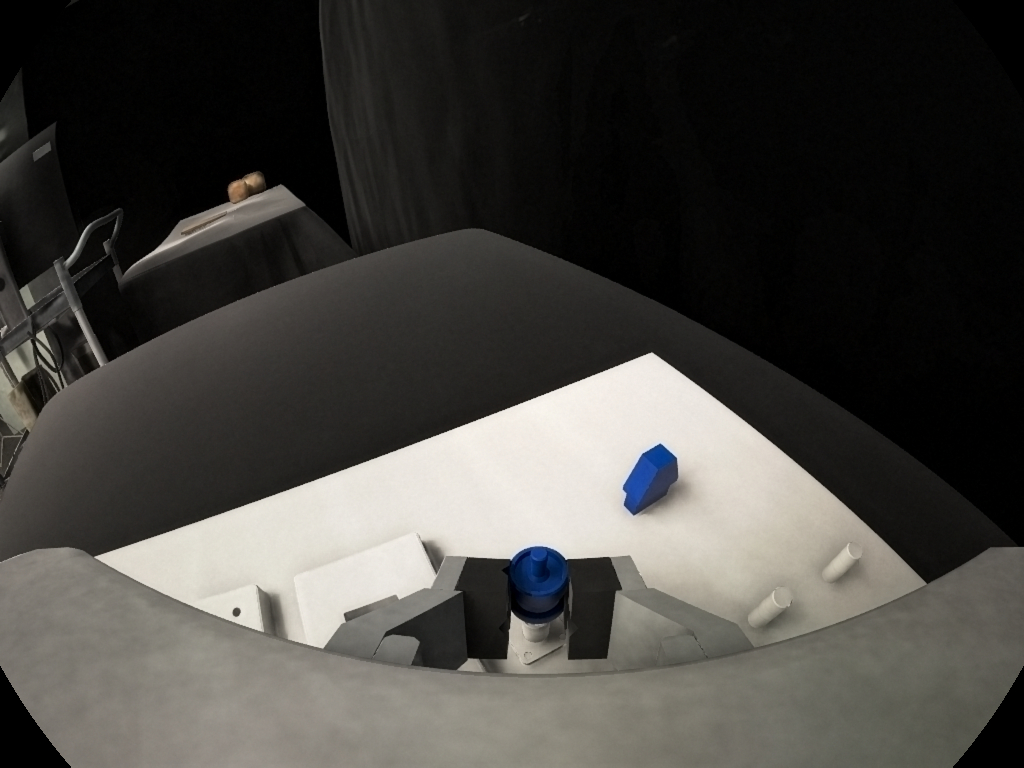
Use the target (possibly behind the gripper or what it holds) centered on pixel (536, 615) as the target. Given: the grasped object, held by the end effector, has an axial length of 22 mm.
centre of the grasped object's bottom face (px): (537, 598)
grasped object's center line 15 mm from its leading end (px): (538, 569)
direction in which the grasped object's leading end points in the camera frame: [0.03, 0.84, 0.55]
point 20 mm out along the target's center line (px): (536, 589)
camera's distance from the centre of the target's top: 12.0 cm
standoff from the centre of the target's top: 17.9 mm
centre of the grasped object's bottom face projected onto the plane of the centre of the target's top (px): (536, 621)
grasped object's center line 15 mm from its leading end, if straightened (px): (538, 573)
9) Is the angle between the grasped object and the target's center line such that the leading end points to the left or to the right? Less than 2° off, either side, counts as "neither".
neither
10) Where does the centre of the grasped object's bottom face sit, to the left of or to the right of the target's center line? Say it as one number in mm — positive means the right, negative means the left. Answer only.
0.2
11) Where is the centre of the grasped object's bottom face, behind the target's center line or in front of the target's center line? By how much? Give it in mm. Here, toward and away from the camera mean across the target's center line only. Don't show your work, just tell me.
1.7 mm in front
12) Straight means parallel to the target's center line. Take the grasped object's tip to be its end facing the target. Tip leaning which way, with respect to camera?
Toward the camera.
